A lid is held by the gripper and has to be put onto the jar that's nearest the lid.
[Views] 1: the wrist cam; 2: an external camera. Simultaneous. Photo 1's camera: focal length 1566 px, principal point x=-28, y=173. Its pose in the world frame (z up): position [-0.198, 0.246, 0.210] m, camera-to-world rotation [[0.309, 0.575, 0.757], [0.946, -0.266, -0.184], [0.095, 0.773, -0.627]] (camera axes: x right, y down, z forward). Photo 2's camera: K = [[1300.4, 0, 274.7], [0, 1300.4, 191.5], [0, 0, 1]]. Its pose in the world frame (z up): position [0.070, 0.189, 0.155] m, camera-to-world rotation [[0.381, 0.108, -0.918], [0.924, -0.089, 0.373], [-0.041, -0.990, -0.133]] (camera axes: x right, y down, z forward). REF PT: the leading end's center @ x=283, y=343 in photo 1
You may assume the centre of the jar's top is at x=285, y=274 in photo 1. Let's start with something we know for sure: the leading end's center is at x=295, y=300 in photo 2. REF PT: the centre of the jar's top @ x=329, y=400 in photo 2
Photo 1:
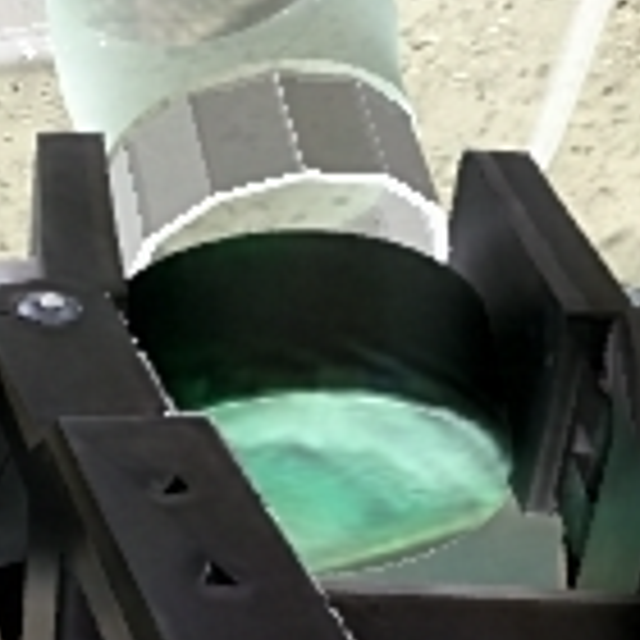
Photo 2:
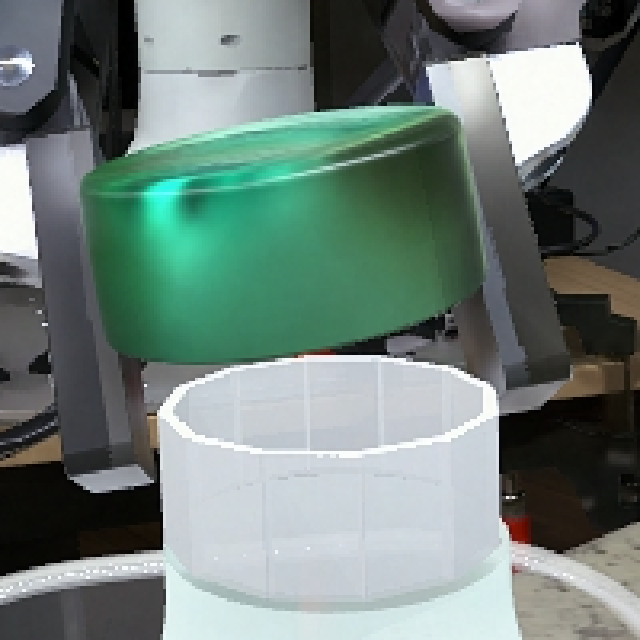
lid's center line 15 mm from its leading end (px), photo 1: x=295, y=474
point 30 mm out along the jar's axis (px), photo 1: x=353, y=525
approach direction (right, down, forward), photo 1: [-0.10, -0.77, 0.63]
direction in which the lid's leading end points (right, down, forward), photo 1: [0.04, -0.79, 0.61]
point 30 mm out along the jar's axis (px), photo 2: x=318, y=118
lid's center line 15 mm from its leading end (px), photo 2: x=270, y=163
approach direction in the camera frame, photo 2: [0.04, 0.99, 0.13]
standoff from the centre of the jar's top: 10.4 mm
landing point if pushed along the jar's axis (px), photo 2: x=298, y=394
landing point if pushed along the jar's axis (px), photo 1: x=262, y=262

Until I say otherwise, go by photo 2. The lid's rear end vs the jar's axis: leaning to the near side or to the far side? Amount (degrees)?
near side, 2°

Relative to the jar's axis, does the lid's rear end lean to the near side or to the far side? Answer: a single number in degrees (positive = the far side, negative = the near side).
-2

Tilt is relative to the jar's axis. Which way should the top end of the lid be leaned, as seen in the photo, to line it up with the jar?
Right

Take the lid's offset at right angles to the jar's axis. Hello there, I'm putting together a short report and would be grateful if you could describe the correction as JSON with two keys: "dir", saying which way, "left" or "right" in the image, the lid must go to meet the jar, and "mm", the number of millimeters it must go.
{"dir": "right", "mm": 3.2}

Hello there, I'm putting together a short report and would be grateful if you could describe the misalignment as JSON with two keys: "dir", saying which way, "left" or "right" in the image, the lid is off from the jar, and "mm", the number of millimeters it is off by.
{"dir": "left", "mm": 3.2}
